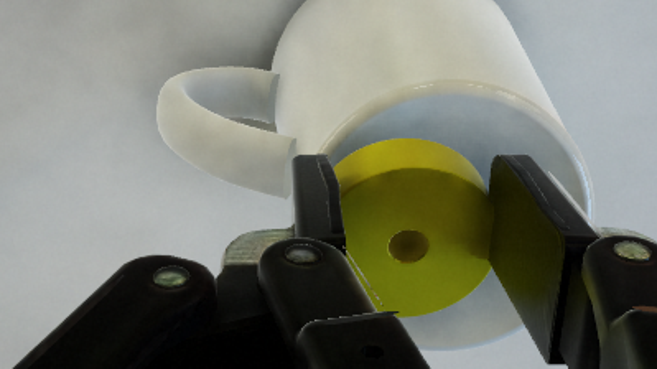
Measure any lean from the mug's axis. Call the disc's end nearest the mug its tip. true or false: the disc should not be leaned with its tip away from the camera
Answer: false
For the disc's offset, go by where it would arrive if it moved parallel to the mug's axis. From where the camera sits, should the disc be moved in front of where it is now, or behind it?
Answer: behind
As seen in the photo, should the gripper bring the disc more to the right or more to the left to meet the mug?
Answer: It should bring it more to the right.
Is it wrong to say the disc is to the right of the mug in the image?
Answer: Yes
